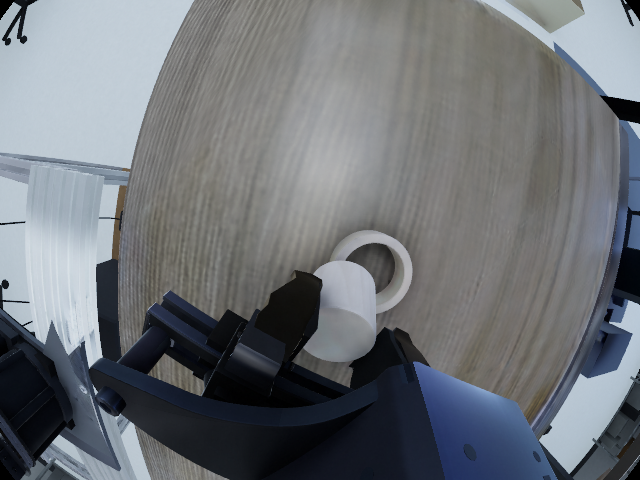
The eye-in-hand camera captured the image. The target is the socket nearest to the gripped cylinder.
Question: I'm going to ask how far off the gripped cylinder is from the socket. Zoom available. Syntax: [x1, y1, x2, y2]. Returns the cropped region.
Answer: [200, 140, 440, 380]
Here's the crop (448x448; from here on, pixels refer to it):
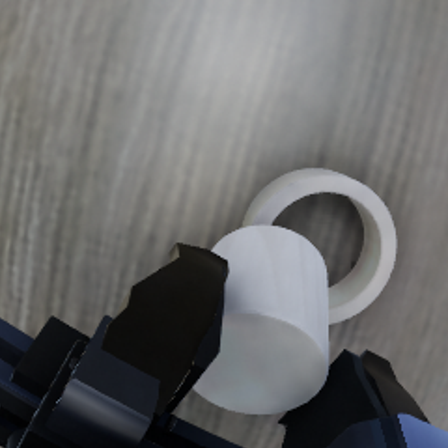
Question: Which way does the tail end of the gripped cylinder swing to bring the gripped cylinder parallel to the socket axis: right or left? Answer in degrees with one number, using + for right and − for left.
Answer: +12
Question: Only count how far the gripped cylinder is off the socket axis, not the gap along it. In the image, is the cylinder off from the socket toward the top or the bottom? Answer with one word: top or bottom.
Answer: bottom
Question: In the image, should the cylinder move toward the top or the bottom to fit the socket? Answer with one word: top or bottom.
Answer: top
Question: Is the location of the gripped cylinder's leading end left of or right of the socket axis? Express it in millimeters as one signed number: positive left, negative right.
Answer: +16.3
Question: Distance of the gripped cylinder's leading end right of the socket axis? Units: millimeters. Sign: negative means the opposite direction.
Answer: -16.3
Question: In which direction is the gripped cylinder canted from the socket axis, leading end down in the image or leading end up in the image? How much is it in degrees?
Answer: up, 17°
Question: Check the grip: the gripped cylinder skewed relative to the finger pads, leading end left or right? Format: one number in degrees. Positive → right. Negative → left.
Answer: 0
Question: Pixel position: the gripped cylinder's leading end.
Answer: [265, 277]
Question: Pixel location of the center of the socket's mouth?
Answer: [324, 253]
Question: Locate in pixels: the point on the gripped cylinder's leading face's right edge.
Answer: [326, 282]
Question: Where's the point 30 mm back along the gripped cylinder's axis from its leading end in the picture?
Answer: [251, 369]
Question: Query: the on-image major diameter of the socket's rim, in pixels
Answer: 124 px
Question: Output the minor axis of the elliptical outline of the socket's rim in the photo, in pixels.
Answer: 114 px
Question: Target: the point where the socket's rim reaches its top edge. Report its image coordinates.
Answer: [326, 192]
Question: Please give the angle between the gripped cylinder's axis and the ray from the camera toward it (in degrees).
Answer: 36°
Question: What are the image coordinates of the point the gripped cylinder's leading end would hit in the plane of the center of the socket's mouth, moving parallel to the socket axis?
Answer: [260, 266]
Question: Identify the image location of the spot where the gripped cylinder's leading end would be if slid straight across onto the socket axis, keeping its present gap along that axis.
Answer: [333, 264]
